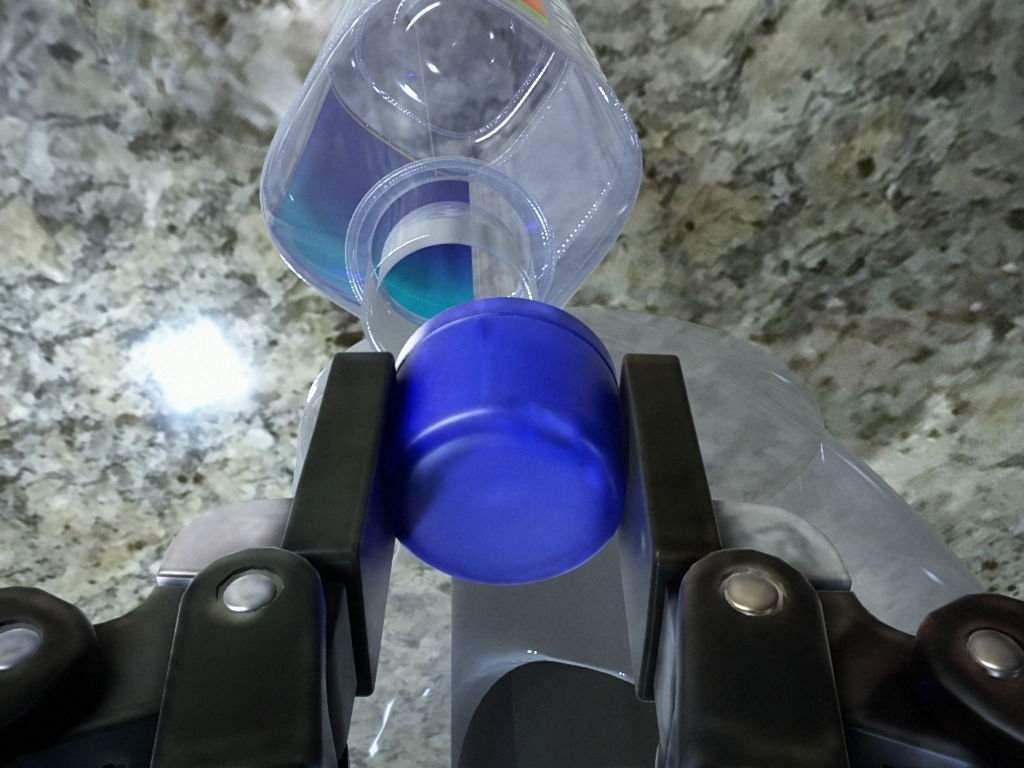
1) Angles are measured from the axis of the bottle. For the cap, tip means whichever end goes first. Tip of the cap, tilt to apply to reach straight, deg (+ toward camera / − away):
-5°

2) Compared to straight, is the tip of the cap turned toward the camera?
Yes

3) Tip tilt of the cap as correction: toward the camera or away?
As correction, the tip should be tilted 5° away from the camera.

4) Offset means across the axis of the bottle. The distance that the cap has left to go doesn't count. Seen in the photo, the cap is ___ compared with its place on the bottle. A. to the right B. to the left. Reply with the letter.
A

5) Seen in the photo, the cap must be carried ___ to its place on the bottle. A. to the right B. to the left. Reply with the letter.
B

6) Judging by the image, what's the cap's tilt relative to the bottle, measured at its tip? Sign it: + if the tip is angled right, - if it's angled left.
3°

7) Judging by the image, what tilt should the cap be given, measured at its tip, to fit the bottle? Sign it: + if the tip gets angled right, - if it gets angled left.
-3°

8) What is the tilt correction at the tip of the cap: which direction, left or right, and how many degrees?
Left, 3°

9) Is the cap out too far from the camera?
Yes
